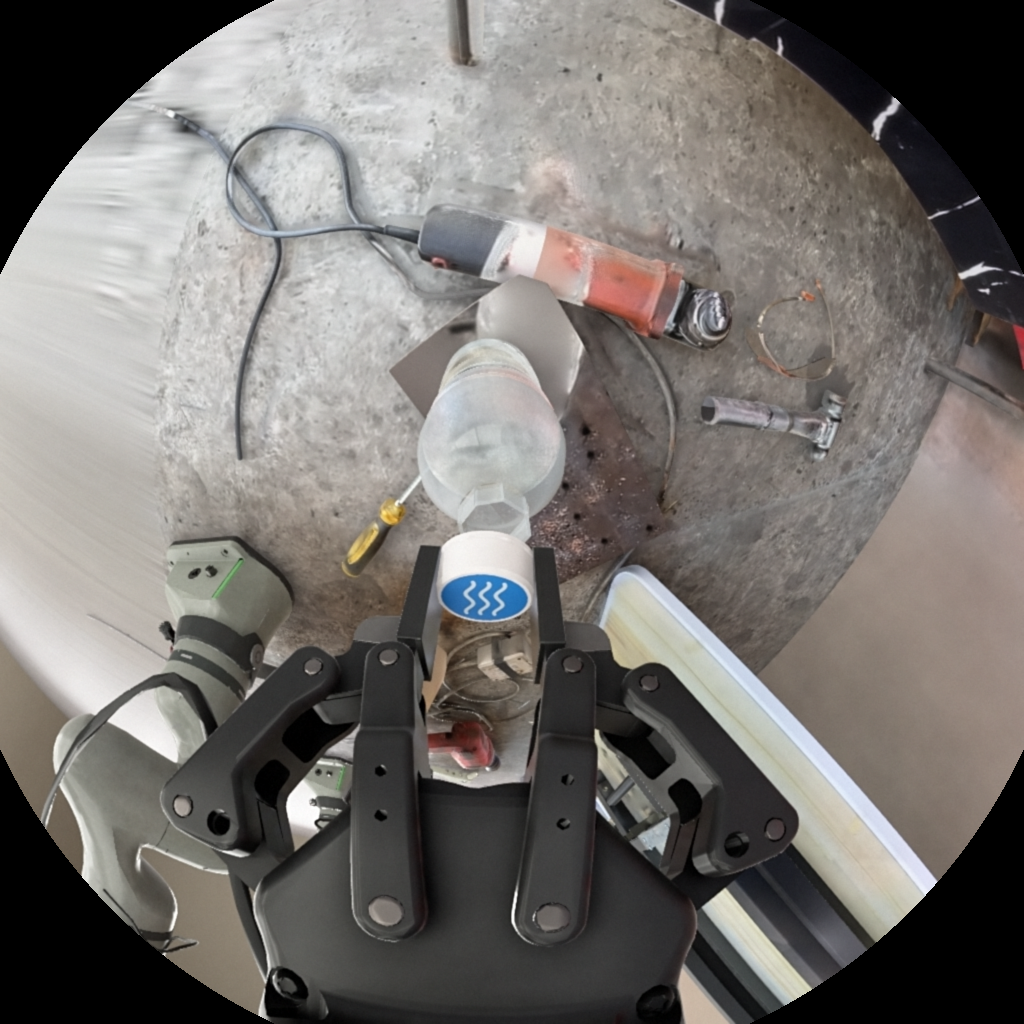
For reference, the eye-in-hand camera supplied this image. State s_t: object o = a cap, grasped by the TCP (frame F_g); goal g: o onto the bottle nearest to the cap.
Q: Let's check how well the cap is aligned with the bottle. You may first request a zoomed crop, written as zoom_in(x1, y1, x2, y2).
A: zoom_in(380, 470, 560, 650)
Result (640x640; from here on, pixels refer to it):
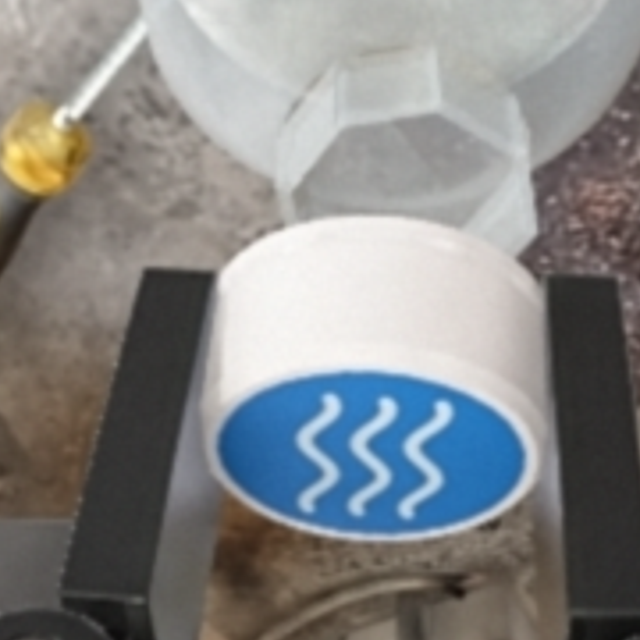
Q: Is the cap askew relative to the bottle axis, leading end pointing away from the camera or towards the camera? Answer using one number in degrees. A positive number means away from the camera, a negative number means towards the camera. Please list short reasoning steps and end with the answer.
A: Leading end at (380, 331)
10 mm back along its center line: (374, 422)
If it were straight, that would be at (382, 407)
The difference has a component of 16.0 px away from the camera
At about 8.19 px/mm, that's 16.0 / 8.19 = 2.0 mm
Its tail end leans asin(2.0 / 10) = 12° that way, so its leading end points towards the camera
So: -12
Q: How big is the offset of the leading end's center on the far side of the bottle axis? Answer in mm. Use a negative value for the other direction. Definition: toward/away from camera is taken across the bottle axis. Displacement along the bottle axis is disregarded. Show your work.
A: Leading end at (380, 331), bottle at (408, 211)
Gap along the axis ≈ 13.0 mm
Pushed straight on, it lands at (377, 246)
Its miss has a component of 33.2 px away from the camera
Scale that way ≈ 8.14 px/mm
Offset = 33.2 / 8.14 = 4.1 mm
So: 4.1
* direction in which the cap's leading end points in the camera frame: [0.01, -0.70, 0.71]
